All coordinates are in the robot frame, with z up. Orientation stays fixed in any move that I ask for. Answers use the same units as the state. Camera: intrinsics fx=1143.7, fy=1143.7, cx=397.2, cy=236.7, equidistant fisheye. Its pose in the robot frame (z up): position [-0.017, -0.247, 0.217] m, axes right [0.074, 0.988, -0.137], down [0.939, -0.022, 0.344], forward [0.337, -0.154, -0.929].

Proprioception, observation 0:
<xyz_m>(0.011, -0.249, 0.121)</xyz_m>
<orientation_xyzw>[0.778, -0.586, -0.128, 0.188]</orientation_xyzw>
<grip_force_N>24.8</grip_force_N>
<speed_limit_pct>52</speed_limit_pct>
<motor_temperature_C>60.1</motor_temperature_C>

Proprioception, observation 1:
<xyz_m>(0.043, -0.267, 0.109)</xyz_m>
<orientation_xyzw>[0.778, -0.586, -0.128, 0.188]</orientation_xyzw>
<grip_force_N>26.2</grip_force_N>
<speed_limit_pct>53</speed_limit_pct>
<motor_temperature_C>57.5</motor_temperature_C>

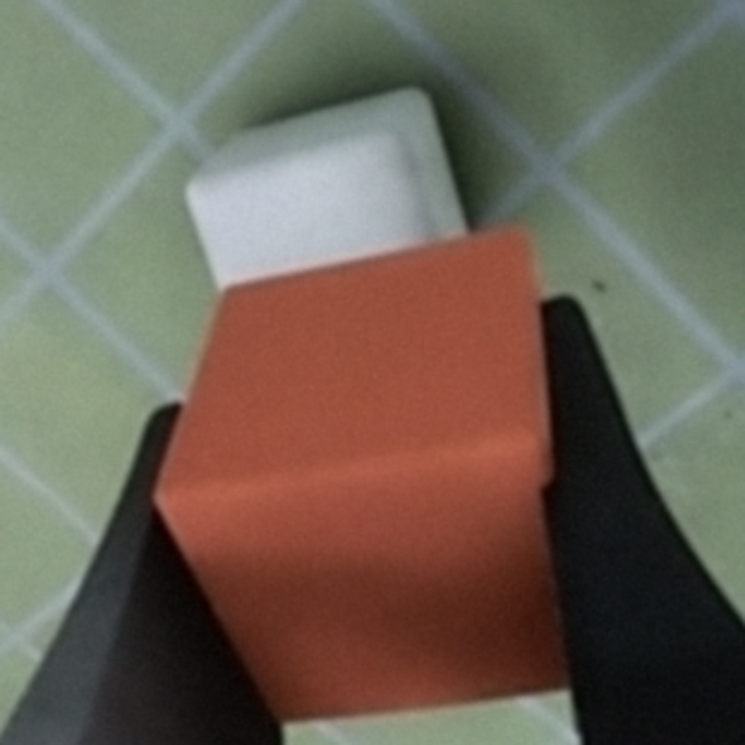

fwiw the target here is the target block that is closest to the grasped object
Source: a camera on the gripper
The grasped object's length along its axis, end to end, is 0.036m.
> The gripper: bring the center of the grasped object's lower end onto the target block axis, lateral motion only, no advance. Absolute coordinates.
(0.039, -0.283, 0.109)
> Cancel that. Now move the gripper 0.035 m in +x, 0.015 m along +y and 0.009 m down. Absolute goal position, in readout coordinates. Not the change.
(0.078, -0.252, 0.100)
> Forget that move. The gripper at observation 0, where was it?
(0.011, -0.249, 0.121)
